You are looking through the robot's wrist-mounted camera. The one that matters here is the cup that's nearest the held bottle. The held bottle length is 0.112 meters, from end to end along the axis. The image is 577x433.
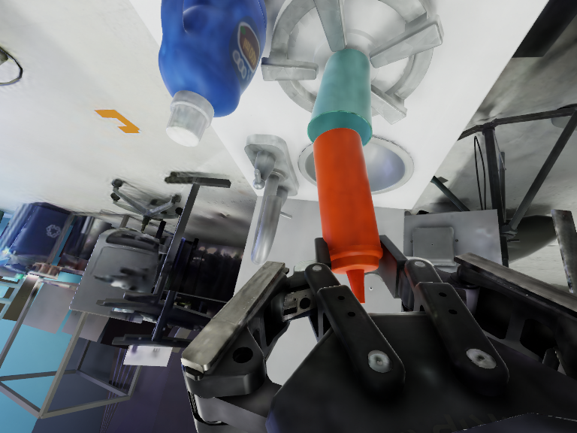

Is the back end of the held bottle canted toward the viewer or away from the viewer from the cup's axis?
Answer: toward
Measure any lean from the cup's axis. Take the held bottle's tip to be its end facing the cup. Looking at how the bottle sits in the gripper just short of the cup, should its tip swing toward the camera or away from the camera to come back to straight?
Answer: Its tip should swing 3° toward the camera.
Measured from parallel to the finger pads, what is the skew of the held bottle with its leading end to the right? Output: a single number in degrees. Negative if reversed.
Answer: -1
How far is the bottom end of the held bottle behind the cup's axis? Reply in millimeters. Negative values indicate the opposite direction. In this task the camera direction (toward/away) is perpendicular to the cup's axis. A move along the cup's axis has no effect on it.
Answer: -3
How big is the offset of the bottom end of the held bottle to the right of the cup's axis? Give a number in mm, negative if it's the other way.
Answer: -1
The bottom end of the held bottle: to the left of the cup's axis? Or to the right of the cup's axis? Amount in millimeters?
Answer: left, 1 mm
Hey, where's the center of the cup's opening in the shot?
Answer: (338, 134)
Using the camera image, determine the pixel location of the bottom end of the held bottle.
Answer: (336, 143)
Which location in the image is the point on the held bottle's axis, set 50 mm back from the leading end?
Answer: (345, 205)
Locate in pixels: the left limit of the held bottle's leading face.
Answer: (312, 145)
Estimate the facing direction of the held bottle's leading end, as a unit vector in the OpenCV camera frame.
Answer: [-0.04, -0.92, 0.40]
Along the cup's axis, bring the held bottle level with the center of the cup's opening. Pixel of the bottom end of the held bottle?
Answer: (338, 131)
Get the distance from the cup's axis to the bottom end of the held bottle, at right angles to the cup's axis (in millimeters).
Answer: 3 mm
